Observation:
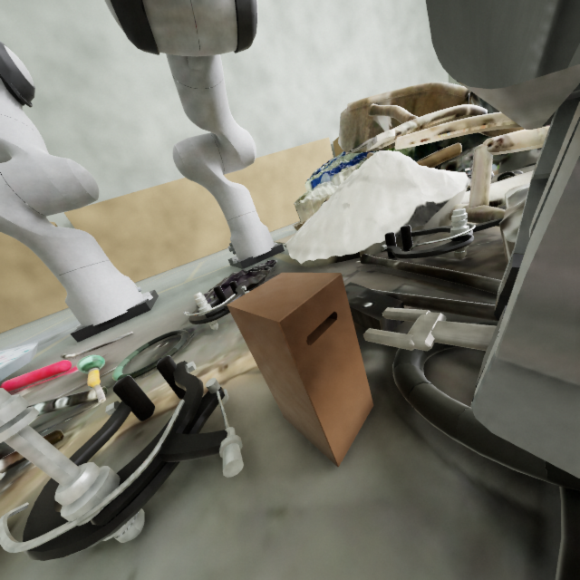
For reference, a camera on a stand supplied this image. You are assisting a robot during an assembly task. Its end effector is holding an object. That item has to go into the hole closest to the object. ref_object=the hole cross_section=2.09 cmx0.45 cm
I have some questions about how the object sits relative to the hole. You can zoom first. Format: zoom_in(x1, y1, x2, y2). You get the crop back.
zoom_in(290, 160, 560, 430)
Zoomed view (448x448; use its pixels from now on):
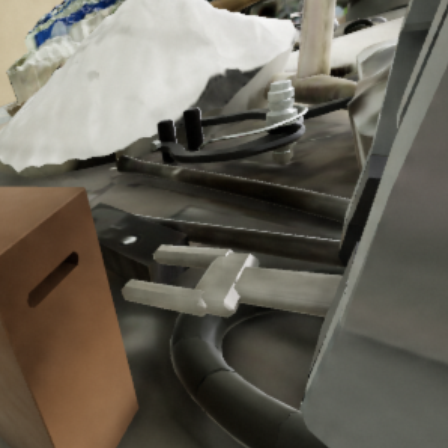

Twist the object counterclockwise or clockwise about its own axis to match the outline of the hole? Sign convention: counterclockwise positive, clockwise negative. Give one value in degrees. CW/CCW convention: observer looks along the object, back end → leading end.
3

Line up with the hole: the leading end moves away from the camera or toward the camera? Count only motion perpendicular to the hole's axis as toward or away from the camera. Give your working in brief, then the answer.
Leading end at (141, 270), hole at (55, 278)
Gap along the axis ≈ 17.9 mm
Pushed straight in, it lands at (75, 256)
Its miss has a component of 15.4 px away from the camera
Scale that way ≈ 2.35 px/mm
Offset = 15.4 / 2.35 = 6.6 mm
Answer: toward

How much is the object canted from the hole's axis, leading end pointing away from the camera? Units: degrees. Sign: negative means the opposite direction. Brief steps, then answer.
If it were straight, the object would be seen about 66° from end-on
It's seen about 62° from end-on
Its back end leans 66 - 62 = 4° toward the camera, so its leading end points away from the camera
Answer: 4

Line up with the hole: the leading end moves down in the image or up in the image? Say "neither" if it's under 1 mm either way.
down

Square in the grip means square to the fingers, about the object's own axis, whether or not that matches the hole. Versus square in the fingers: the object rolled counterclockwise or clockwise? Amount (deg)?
clockwise, 1 degree

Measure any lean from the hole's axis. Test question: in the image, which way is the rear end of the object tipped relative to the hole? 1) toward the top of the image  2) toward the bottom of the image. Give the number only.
1

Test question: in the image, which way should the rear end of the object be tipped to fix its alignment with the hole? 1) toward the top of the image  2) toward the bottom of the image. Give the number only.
2

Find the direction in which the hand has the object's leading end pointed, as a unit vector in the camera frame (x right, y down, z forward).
[-0.61, 0.01, 0.79]

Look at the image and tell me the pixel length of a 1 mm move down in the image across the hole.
4.0

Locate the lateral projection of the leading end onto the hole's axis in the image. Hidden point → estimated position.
(121, 296)
